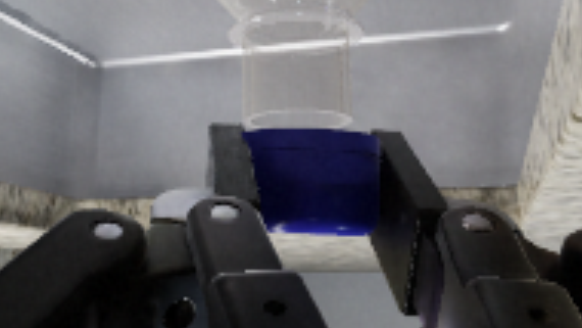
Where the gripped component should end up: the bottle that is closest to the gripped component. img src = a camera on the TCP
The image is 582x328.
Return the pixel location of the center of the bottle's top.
(297, 121)

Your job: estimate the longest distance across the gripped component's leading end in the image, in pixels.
143 px

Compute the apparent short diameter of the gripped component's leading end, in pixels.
17 px

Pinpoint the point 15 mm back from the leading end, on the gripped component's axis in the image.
(307, 209)

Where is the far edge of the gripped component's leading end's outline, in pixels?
(308, 144)

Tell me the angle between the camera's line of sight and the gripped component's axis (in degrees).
83°

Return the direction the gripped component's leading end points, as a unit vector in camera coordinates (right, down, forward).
[0.04, -0.97, 0.24]

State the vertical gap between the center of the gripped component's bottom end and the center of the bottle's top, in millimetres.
6.2 mm

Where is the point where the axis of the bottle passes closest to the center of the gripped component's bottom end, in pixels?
(298, 148)

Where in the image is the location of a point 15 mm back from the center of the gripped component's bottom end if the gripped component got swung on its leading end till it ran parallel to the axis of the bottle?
(310, 209)

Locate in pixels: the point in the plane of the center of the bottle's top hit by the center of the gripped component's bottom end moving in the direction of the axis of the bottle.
(307, 108)

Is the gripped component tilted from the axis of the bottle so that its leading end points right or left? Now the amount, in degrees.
right, 2°

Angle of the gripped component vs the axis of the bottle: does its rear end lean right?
no

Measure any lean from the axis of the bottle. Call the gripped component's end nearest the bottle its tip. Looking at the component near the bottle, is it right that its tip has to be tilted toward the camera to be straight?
No

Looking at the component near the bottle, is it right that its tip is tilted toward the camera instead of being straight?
Yes

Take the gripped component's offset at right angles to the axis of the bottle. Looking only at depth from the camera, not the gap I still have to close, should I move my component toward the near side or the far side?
Toward the far side.

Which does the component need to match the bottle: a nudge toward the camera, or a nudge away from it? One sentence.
It needs a nudge away from the camera.
